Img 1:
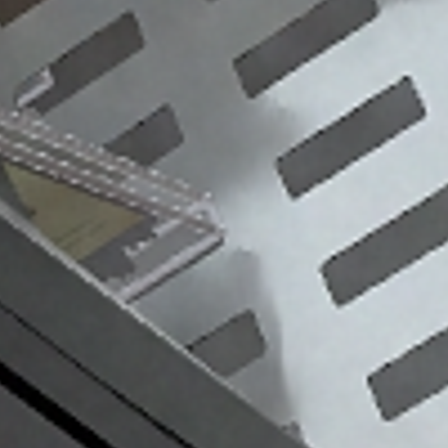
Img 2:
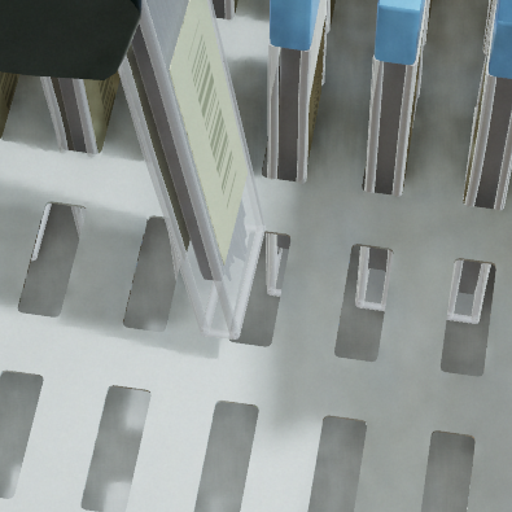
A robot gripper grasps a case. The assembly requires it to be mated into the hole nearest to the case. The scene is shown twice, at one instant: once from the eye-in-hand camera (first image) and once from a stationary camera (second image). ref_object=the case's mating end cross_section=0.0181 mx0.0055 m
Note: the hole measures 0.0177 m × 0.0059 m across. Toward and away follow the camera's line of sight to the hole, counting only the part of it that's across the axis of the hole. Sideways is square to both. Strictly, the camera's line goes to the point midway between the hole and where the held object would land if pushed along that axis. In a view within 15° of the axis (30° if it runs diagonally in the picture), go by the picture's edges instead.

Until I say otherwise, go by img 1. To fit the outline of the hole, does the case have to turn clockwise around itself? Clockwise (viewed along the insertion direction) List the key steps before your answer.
Across its leading end, its midline runs from (89, 300) to (222, 214)
Matched to the hole, that would run from (89, 301) to (221, 212)
So it's rolled about 2° clockwise
Answer: No
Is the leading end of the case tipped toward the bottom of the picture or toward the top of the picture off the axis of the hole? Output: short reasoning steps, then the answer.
Leading end at (155, 257)
20 mm back along its center line: (51, 220)
If it were straight, that would be at (51, 193)
The difference has a component of 22.8 px toward the bottom of the picture
At about 10.08 px/mm, that's 22.8 / 10.08 = 2.3 mm
Its tail end leans asin(2.3 / 20) = 7° that way, so its leading end points toward the top of the picture
Answer: Up
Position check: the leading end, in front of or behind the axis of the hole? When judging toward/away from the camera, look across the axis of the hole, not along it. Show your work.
Img 1: leading end at (155, 257), hole at (152, 264)
Img 2: leading end at (234, 281), hole at (260, 287)
Let g be the gap along the axis, d the offset away from img 1's camera, and s the offset downward in img 1
s ≈ -0.7 mm
In img 1 it looks 0.1 mm out along the axis: 0.61 g + 0.79 d = 0.1
In img 2 it looks -3.3 mm across the axis (right is positive): 0.94 d - 0.34 s = -3.3
Solving: g = 5.0 mm, d = -3.8 mm
Answer: In front
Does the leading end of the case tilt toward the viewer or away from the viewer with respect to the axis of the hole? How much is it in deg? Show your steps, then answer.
Leading end at (155, 257)
20 mm back along its center line: (51, 220)
If it were straight, that would be at (51, 193)
The difference has a component of 12.9 px toward the viewer
At about 7.7 px/mm, that's 12.9 / 7.7 = 1.7 mm
Its tail end leans asin(1.7 / 20) = 5° that way, so its leading end points away from the viewer
Answer: 5° away
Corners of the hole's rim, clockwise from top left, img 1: (79, 283), (209, 200), (227, 244), (95, 327)
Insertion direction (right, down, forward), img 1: [0.50, 0.36, 0.79]
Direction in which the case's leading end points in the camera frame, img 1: [0.49, 0.23, 0.84]
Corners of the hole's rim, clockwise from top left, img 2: (249, 228), (292, 234), (271, 348), (226, 342)
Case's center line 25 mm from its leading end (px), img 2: (201, 163)
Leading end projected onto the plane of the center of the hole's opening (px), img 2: (235, 301)
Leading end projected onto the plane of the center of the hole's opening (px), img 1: (180, 273)
